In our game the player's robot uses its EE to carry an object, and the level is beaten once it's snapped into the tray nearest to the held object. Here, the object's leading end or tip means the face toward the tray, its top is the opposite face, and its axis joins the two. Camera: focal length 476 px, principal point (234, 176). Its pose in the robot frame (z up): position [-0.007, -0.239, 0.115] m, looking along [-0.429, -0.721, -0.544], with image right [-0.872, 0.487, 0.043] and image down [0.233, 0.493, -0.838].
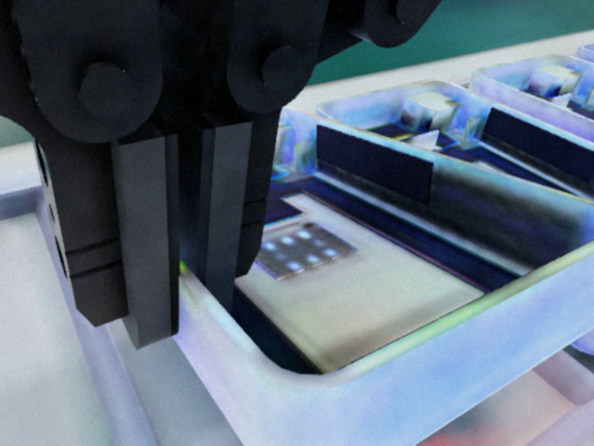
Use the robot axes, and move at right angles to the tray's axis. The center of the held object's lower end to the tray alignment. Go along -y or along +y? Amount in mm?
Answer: 4 mm -y
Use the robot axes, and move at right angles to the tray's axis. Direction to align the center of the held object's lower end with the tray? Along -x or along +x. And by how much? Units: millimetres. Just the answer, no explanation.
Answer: 1 mm -x
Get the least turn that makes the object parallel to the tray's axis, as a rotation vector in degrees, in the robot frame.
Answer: [-12, 1, 0]
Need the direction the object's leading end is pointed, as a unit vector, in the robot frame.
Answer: [0.02, 0.22, -0.98]
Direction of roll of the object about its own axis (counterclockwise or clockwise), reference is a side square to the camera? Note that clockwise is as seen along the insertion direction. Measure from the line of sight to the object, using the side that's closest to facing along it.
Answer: Counterclockwise
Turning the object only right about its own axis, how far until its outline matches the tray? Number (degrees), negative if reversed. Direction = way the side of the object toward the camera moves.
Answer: 0
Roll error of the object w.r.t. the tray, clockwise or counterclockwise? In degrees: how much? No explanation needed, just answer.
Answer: 0 deg
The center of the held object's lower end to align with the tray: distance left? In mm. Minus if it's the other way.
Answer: 2
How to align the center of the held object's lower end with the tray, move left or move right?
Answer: Left
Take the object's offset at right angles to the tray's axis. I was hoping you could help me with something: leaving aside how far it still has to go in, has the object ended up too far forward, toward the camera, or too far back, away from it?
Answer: forward
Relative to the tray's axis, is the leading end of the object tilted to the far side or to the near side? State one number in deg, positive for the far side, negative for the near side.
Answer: -11
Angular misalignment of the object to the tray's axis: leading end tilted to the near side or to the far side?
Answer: Near side
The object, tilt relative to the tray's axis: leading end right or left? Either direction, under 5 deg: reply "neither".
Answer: Right
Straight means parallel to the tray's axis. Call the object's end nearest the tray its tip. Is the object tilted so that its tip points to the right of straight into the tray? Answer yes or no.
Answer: yes
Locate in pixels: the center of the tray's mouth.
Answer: (267, 268)
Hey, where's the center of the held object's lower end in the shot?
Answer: (277, 242)
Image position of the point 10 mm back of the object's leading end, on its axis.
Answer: (276, 203)
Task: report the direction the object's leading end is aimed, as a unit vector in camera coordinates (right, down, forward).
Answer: [0.05, 0.93, 0.37]
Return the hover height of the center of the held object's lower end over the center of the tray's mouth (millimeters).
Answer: 11
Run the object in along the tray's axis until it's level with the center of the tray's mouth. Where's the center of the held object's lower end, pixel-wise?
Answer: (273, 279)
